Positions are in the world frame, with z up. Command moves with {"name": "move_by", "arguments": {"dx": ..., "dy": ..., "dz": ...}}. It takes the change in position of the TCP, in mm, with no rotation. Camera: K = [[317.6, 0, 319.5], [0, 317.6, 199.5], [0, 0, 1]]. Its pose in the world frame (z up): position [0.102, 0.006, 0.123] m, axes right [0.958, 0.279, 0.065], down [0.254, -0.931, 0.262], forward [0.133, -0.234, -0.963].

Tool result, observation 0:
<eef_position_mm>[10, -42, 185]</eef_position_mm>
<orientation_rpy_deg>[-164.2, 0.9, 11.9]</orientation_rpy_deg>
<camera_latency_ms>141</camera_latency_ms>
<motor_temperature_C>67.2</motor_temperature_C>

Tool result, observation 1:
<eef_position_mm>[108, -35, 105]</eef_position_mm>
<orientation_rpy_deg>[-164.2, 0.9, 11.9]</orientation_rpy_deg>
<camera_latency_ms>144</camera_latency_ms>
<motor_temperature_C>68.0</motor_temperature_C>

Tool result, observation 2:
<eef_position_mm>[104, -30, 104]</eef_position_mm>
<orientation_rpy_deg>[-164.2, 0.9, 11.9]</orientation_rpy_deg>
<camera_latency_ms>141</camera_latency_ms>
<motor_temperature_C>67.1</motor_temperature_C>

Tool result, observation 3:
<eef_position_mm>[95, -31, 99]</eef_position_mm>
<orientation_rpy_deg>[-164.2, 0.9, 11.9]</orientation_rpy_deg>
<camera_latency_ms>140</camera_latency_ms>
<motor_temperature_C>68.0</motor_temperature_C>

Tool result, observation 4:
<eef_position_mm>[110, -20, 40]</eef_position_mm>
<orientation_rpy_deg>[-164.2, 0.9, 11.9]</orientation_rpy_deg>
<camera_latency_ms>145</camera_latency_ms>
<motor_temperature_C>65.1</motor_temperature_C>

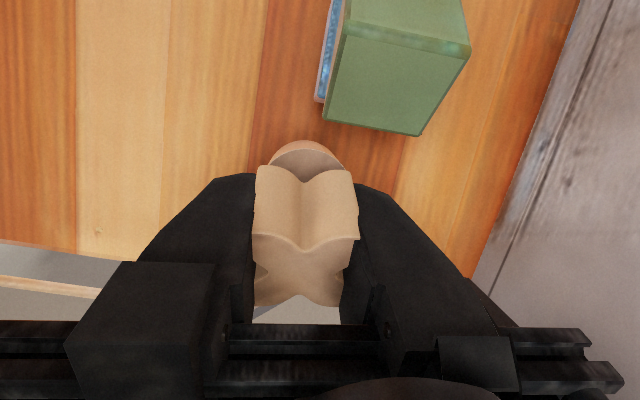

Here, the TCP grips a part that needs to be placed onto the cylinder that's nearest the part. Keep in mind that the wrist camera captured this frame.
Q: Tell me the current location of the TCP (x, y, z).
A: [110, -20, 40]
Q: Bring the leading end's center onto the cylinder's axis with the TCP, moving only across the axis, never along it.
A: {"name": "move_by", "arguments": {"dx": 1, "dy": 1, "dz": 0}}
